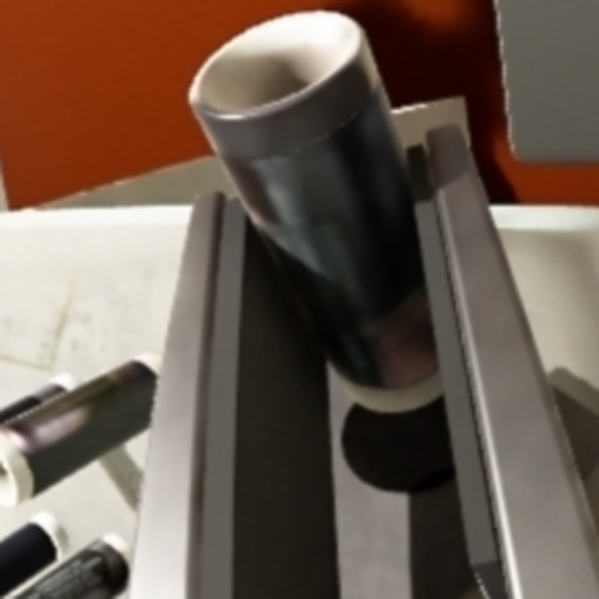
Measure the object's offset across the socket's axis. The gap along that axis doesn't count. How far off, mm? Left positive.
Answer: -3 mm

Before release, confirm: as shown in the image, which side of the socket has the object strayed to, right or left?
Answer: Right

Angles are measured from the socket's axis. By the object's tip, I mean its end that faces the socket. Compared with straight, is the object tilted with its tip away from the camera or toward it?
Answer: It's tilted with its tip away from the camera.

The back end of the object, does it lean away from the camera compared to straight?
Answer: No

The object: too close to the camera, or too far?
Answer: Too far

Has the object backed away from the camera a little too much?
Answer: Yes
